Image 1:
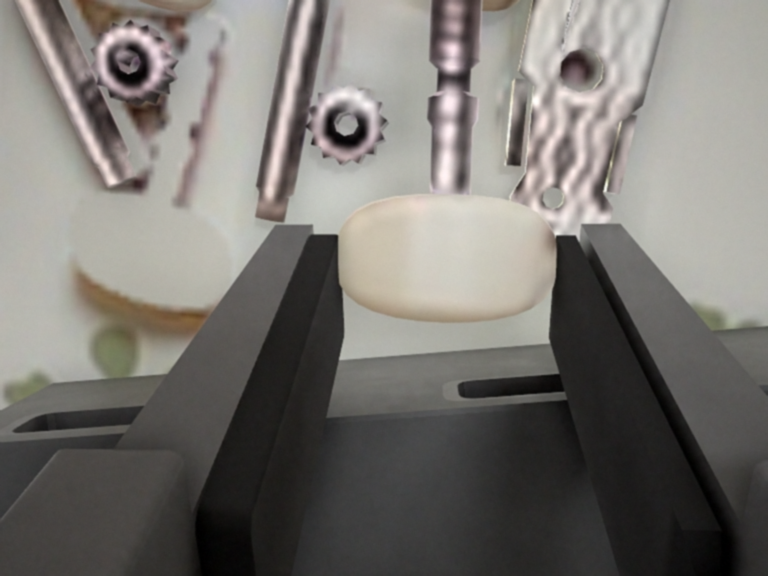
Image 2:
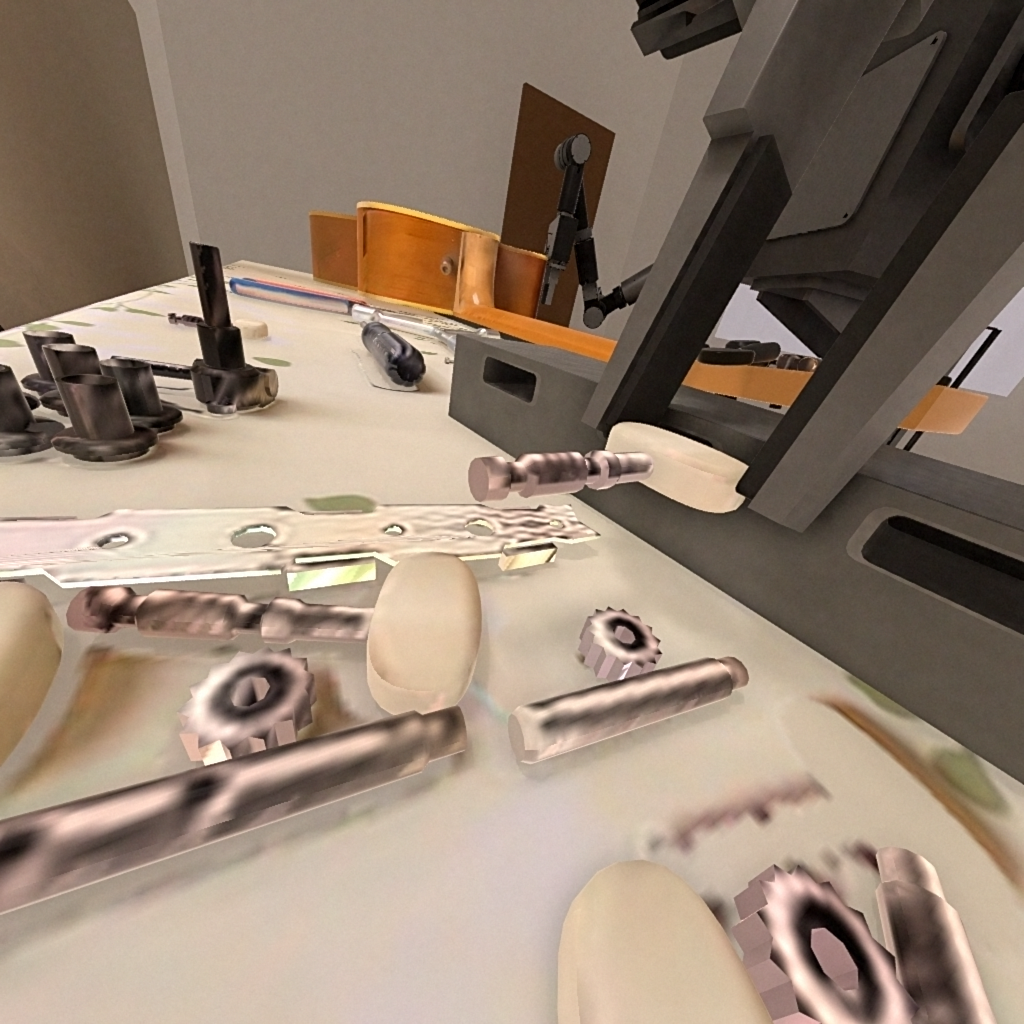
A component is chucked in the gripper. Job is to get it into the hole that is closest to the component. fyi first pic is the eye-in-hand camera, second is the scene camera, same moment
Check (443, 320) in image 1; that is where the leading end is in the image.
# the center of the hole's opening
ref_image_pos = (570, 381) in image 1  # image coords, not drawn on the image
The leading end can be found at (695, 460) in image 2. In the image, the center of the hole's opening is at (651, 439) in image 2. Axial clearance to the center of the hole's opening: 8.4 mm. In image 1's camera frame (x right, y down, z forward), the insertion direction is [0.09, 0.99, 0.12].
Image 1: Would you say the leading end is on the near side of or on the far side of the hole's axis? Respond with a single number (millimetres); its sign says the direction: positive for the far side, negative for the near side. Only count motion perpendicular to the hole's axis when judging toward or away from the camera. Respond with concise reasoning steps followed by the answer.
Image 1: leading end at (443, 320), hole at (570, 381)
Image 2: leading end at (695, 460), hole at (651, 439)
Let g be the gap along the axis, d the offset away from image 1's camera, and s the offset to the right in image 1
s ≈ -13.2 mm
In image 1 it looks 7.1 mm out along the axis: 0.97 g + 0.25 d + 0.02 s = 7.1
In image 2 it looks 4.2 mm across the axis (down is positive): 0.85 d - 0.52 s = 4.2
Solving: g = 8.4 mm, d = -3.1 mm
So: -3.1
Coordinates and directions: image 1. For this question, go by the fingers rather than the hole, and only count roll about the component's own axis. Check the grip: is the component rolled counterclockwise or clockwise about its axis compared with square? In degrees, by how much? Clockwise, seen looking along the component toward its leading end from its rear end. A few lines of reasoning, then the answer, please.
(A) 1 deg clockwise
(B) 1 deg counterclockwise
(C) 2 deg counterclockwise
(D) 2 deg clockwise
Across its leading end, its midline runs from (364, 318) to (523, 322)
Square in the fingers, that would run from (364, 318) to (524, 322)
So it's rolled about 2° counterclockwise
So: C
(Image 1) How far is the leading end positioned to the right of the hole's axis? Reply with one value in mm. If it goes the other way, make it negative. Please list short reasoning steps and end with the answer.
Leading end at (443, 320), hole at (570, 381)
Gap along the axis ≈ 8.4 mm
Pushed straight in, it lands at (450, 395)
Its miss has a component of 120.9 px left
Scale that way ≈ 9.16 px/mm
Offset = 120.9 / 9.16 = 13.2 mm
So: -13.2
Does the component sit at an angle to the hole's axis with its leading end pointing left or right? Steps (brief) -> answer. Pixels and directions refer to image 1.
Leading end at (443, 320)
30 mm back along its center line: (451, 34)
If it were straight, that would be at (420, 36)
The difference has a component of 31.3 px right
At about 9.67 px/mm, that's 31.3 / 9.67 = 3.2 mm
Its rear end leans asin(3.2 / 30) = 6° that way, so its leading end points left
So: left
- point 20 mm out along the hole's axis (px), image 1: (558, 201)
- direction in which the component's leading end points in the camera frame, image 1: [-0.02, 0.99, 0.12]
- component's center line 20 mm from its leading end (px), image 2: (614, 467)
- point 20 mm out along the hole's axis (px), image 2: (589, 446)
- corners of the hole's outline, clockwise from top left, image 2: (611, 403), (716, 443), (698, 482), (600, 436)
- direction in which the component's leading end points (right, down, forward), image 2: [0.84, -0.13, 0.53]
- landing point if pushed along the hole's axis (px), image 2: (716, 456)
